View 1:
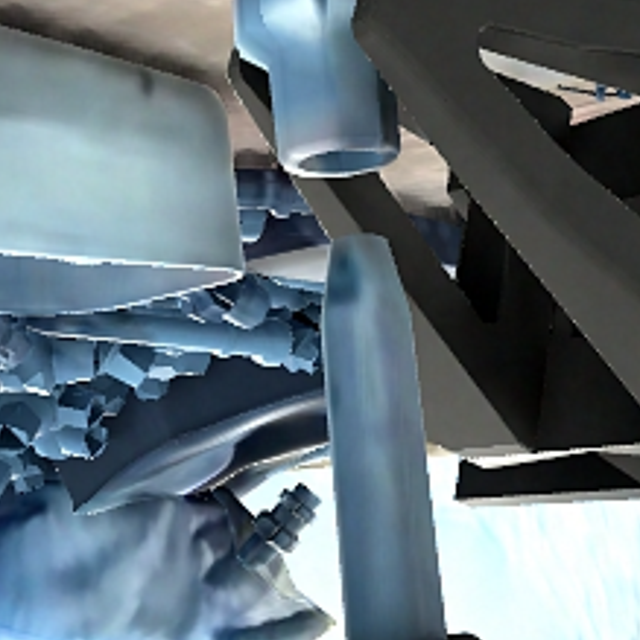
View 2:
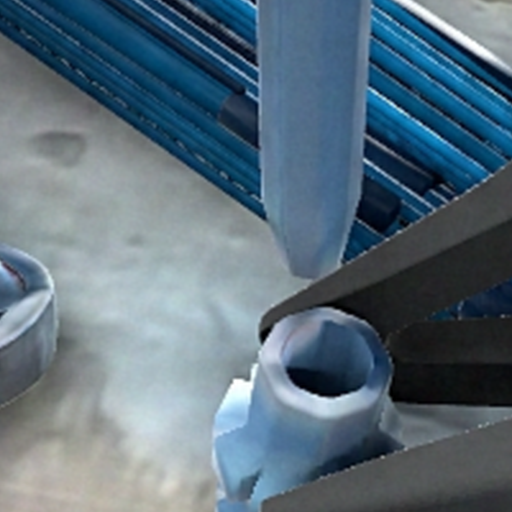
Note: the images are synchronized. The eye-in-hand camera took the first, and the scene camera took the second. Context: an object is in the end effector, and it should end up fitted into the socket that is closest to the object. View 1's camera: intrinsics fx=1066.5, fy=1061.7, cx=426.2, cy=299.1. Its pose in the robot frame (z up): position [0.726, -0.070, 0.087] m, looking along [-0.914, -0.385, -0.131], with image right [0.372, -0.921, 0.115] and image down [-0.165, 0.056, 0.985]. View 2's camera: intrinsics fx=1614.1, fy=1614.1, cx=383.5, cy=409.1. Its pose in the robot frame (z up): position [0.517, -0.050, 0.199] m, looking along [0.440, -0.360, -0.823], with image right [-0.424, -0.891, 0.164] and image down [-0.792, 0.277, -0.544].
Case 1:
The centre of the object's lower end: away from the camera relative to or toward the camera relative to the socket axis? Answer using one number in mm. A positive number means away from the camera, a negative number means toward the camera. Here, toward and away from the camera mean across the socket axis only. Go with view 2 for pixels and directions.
4.3
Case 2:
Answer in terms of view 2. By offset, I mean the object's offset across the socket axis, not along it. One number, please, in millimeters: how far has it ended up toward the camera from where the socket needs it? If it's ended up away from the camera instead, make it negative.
-4.3 mm
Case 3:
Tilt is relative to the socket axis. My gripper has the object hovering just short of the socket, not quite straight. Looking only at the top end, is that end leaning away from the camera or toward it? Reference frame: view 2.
Away from the camera.
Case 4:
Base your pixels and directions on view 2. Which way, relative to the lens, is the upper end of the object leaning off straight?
Away from the lens
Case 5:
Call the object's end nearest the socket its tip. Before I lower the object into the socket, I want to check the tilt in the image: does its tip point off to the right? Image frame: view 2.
Yes
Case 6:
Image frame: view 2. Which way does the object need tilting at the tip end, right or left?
Left
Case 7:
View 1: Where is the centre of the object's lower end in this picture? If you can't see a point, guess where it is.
[357, 243]
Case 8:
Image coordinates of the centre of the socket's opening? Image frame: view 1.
[341, 161]
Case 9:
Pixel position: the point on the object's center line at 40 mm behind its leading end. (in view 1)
[392, 596]
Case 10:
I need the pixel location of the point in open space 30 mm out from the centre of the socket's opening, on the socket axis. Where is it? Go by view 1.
[367, 402]
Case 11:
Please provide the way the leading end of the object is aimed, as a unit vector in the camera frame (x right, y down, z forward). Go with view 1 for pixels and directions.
[-0.11, -0.95, 0.28]
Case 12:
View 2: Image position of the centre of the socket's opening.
[327, 358]
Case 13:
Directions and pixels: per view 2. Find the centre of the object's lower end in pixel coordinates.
[310, 256]
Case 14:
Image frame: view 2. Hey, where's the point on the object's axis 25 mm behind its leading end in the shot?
[314, 72]
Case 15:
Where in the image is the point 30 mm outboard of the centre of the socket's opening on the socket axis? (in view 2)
[369, 182]
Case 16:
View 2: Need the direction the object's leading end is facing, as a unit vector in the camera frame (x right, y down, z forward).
[-0.05, 0.63, 0.77]
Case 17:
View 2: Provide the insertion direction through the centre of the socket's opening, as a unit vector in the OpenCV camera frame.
[-0.16, 0.54, 0.82]
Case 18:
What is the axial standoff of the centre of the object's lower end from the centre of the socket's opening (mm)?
11.7 mm
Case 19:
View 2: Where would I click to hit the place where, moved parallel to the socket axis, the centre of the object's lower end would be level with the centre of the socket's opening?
[297, 320]
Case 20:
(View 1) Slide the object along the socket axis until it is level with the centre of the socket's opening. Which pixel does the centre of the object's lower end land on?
[347, 147]
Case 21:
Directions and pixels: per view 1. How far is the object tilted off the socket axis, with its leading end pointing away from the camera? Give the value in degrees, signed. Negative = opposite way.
9
